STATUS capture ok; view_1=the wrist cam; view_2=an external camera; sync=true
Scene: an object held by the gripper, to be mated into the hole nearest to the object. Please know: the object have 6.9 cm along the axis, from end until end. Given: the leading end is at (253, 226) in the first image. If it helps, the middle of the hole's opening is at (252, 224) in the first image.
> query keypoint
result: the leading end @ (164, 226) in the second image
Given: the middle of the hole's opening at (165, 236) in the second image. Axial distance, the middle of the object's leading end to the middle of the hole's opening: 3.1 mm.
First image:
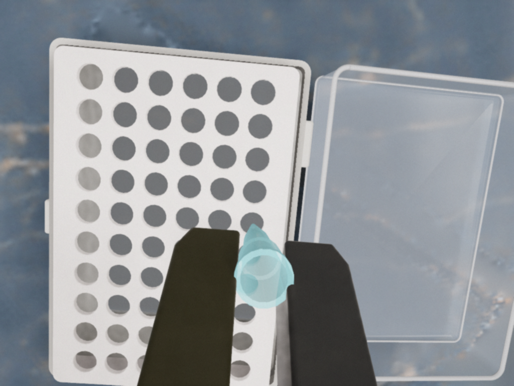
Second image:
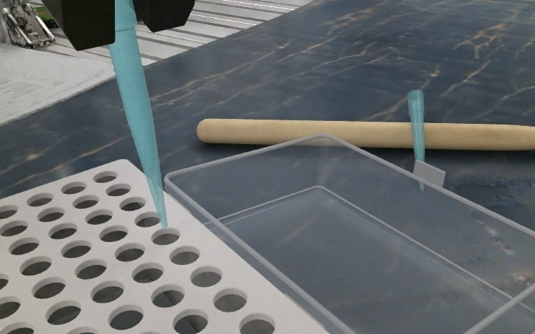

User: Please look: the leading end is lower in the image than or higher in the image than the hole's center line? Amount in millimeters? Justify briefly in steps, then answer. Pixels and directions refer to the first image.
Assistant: Leading end at (253, 226), hole at (252, 224)
Gap along the axis ≈ 3.1 mm
Pushed straight in, it lands at (253, 223)
Its miss has a component of 0.3 px up in the image
Scale that way ≈ 2.98 px/mm
Offset = 0.3 / 2.98 = 0.1 mm
Answer: 0.1 mm higher
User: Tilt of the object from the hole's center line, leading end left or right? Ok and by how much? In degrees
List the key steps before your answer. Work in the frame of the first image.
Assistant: Leading end at (253, 226)
50 mm back along its center line: (259, 254)
If it were straight, that would be at (259, 288)
The difference has a component of 0.4 px right
At about 4.96 px/mm, that's 0.4 / 4.96 = 0.1 mm
Its rear end leans asin(0.1 / 50) = 0° that way
Answer: 0°
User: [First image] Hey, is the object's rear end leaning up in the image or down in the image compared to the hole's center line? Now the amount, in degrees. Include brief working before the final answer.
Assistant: Leading end at (253, 226)
50 mm back along its center line: (259, 254)
If it were straight, that would be at (259, 288)
The difference has a component of 32.8 px up in the image
At about 4.74 px/mm, that's 32.8 / 4.74 = 6.9 mm
Its rear end leans asin(6.9 / 50) = 8° that way, so its leading end points down in the image
Answer: 8° up
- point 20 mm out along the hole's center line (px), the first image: (253, 241)
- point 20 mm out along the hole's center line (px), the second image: (155, 173)
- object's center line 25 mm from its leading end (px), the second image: (145, 140)
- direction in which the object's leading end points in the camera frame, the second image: [0.12, 0.91, 0.40]
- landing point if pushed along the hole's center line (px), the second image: (166, 235)
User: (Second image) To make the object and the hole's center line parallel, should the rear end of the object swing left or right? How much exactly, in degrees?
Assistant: 4° right
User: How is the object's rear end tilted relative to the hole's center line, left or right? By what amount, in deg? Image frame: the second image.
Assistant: 4° left
